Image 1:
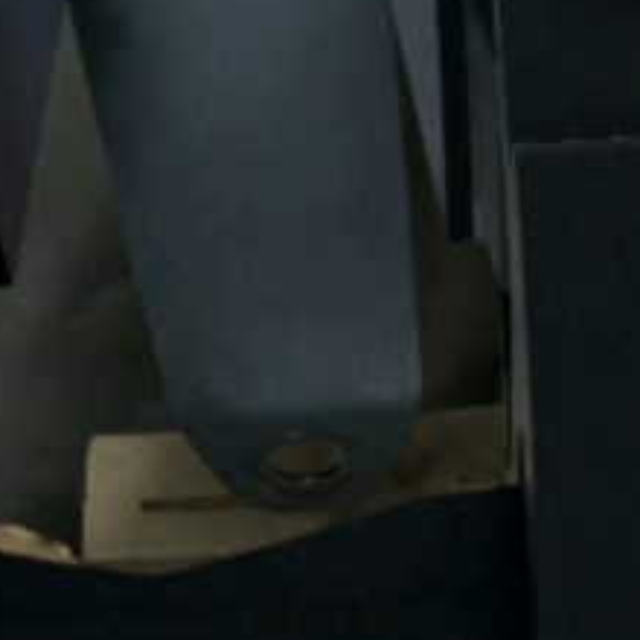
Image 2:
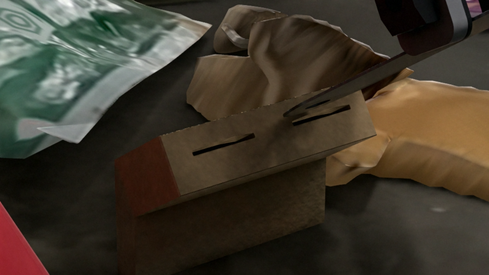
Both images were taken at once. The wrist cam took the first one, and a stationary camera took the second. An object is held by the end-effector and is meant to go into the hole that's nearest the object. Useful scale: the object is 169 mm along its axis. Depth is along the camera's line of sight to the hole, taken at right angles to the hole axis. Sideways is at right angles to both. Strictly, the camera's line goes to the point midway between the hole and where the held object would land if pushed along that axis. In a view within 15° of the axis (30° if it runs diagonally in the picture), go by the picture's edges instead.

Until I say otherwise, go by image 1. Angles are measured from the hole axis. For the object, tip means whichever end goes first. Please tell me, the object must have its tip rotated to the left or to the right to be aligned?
To the left.
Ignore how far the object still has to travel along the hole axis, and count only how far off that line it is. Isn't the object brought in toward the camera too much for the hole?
Yes
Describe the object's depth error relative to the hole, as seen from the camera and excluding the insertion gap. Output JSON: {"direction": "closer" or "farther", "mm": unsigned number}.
{"direction": "closer", "mm": 2.9}
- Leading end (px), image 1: [315, 509]
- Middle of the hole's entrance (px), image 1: [236, 501]
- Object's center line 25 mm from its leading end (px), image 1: [293, 377]
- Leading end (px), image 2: [296, 112]
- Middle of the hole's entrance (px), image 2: [321, 114]
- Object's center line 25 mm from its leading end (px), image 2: [344, 89]
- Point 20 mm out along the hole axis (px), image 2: [356, 97]
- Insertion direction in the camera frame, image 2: [-0.49, 0.24, 0.84]
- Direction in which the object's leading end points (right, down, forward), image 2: [-0.53, 0.26, 0.81]
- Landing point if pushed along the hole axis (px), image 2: [295, 113]
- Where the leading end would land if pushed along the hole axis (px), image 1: [315, 513]
